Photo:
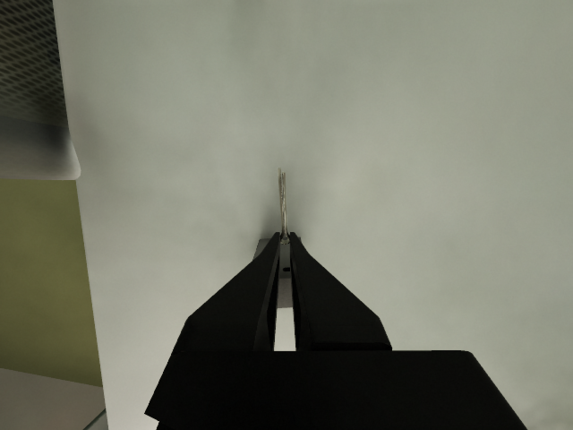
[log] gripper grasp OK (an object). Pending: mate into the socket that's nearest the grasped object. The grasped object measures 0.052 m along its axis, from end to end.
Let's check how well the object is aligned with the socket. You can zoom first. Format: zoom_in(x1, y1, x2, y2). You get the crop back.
zoom_in(240, 180, 340, 280)
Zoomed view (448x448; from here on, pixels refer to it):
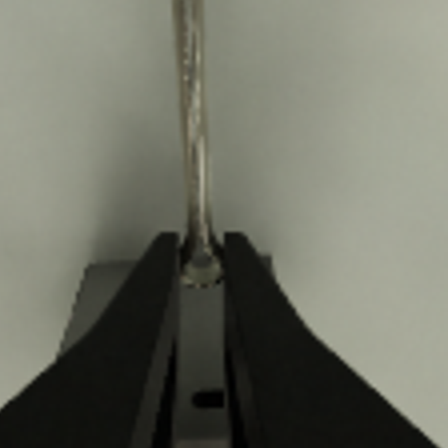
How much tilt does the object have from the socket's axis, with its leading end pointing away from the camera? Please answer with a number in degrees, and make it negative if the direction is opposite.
14
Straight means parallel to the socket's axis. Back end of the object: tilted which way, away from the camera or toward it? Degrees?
Toward the camera, 14°
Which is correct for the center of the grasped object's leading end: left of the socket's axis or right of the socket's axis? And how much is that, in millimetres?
1.8 mm left
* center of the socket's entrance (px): (220, 398)
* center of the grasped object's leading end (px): (202, 284)
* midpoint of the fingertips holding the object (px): (201, 263)
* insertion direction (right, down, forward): [0.05, 0.95, 0.31]
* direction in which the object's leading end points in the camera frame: [0.03, 0.85, 0.53]
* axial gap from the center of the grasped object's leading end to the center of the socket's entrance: 19.4 mm
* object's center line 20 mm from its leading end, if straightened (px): (194, 161)
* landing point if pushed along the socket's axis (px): (209, 393)
